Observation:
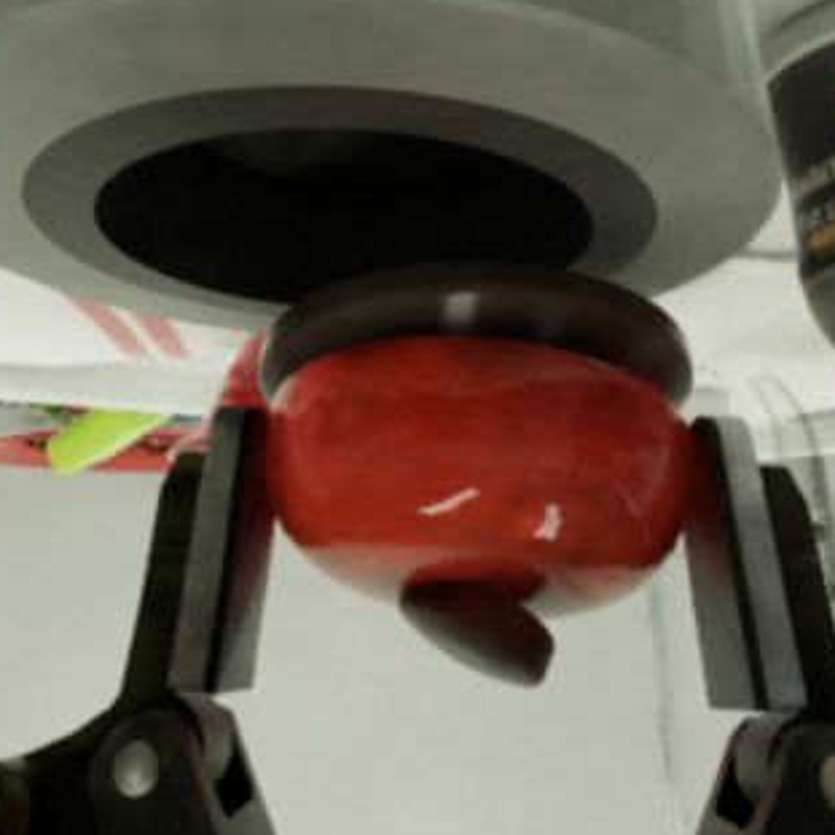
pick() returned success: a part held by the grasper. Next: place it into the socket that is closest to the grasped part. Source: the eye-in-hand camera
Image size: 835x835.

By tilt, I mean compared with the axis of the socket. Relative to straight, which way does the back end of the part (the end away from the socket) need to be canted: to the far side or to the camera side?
Far side
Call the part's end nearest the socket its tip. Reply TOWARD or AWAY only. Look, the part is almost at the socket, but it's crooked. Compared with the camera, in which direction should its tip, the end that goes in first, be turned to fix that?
TOWARD
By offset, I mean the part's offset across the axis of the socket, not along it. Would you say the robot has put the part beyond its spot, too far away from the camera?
Yes
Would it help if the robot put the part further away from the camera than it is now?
No
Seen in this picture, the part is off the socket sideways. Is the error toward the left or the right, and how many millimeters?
Toward the right, 20 mm
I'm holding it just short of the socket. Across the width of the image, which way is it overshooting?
To the right.
